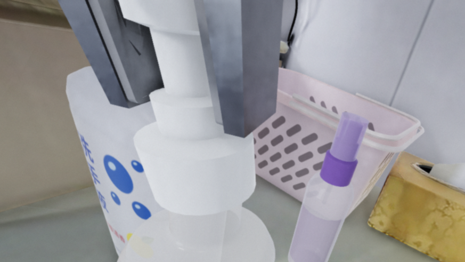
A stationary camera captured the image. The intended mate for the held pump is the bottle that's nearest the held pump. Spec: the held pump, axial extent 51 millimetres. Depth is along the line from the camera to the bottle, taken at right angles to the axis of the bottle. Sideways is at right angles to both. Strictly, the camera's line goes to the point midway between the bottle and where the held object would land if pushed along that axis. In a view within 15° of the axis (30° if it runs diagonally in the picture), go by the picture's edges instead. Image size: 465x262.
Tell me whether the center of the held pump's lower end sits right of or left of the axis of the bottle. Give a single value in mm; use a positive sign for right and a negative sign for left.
0.5

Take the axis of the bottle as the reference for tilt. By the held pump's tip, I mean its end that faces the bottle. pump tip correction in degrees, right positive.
-10

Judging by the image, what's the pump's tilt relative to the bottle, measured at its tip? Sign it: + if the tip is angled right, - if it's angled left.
10°

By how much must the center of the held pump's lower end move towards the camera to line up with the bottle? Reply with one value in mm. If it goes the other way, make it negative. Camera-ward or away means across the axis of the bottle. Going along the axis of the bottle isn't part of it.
0.1

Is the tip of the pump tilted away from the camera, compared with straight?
Yes

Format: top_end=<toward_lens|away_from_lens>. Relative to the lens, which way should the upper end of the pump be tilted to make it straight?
top_end=away_from_lens
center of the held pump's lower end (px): (209, 186)
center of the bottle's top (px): (206, 223)
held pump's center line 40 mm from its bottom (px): (166, 5)
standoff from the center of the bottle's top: 14.1 mm
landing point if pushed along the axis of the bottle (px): (208, 223)
